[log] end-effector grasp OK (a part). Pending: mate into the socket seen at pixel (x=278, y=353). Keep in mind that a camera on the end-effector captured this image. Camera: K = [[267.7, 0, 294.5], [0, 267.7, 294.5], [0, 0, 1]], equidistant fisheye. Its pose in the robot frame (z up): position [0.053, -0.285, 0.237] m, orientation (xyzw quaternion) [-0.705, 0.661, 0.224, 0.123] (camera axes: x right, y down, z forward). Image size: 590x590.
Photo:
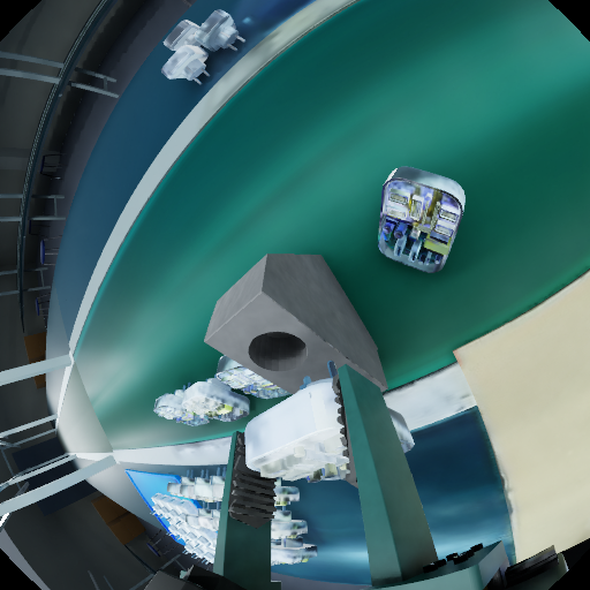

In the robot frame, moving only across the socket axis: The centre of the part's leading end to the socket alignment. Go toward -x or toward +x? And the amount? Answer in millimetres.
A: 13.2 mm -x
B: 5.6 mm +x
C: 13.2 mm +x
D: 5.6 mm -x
D
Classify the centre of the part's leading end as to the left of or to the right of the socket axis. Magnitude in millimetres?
Right, 25.2 mm
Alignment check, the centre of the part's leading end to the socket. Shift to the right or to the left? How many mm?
Left, 25.2 mm
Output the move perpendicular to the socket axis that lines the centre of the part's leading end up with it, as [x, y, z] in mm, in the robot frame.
[-5.6, 22.9, 10.1]
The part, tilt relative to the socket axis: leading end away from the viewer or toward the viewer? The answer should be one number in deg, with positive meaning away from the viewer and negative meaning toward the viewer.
-1
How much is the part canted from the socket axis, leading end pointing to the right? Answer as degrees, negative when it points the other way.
-6
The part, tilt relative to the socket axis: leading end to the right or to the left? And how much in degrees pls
Left, 6°
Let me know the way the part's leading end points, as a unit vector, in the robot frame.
[0.46, 0.54, -0.70]
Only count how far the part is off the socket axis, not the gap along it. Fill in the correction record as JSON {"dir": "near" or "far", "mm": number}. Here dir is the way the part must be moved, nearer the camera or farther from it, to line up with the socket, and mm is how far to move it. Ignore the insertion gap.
{"dir": "far", "mm": 4.8}
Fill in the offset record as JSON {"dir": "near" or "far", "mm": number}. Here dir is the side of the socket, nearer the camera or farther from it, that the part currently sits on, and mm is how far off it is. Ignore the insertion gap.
{"dir": "near", "mm": 4.8}
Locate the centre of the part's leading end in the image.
(318, 369)
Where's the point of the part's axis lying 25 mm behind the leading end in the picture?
(326, 404)
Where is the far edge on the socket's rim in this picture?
(279, 371)
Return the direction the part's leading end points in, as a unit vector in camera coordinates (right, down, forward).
[-0.13, -0.59, 0.79]
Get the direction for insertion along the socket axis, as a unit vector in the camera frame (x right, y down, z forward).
[-0.02, -0.59, 0.81]
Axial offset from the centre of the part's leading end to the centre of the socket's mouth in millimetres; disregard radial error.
18.5 mm
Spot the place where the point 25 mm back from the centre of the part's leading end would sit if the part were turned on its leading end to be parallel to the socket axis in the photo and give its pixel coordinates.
(321, 404)
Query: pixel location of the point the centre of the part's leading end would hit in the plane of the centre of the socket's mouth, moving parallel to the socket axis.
(316, 347)
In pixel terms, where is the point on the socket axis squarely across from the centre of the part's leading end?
(277, 375)
